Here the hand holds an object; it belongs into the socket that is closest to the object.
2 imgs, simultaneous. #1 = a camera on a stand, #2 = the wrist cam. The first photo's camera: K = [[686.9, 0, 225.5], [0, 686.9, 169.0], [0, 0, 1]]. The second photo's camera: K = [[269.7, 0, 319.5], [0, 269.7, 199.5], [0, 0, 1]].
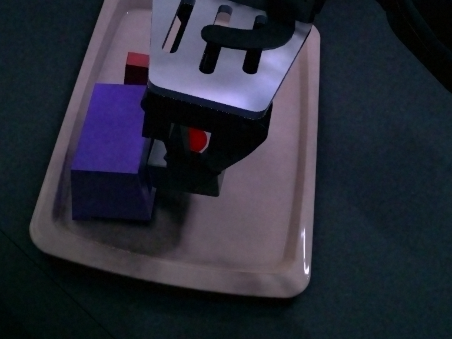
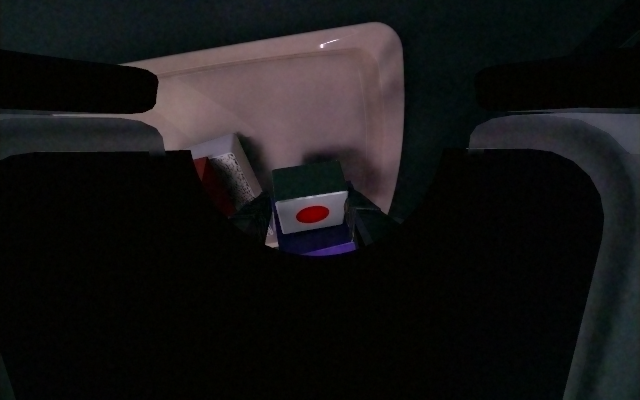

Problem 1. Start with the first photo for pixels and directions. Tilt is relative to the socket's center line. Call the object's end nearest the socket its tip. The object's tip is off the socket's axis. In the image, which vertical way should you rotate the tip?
Down
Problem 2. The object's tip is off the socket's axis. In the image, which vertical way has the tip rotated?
Up
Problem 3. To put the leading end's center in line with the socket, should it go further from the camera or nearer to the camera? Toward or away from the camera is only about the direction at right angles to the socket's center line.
nearer
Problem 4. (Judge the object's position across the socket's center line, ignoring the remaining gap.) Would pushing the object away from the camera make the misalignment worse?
Yes
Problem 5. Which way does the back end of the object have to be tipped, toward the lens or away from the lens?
Away from the lens
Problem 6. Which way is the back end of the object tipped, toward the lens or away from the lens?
Toward the lens
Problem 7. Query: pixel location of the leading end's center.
x=157, y=148
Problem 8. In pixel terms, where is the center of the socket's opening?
x=153, y=155
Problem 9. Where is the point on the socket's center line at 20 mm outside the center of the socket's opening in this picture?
x=191, y=157
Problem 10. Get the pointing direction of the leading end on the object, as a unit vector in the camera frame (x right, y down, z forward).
[-0.98, -0.12, 0.14]
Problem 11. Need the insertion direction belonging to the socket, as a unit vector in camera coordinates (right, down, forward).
[-0.99, -0.06, 0.10]
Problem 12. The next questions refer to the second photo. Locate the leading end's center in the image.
x=310, y=215
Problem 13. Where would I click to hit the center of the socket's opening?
x=318, y=215
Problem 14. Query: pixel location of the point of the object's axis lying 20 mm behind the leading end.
x=309, y=197
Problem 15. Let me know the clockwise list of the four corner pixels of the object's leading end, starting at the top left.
x=279, y=206, x=336, y=197, x=343, y=224, x=282, y=235
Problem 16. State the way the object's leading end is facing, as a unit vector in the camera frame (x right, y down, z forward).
[0.01, 0.55, 0.84]
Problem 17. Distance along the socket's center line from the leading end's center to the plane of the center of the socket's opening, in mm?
1 mm
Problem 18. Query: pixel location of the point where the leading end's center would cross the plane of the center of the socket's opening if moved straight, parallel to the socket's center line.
x=310, y=216
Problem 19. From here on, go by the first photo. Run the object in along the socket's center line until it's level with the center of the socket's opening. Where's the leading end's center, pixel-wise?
x=155, y=148
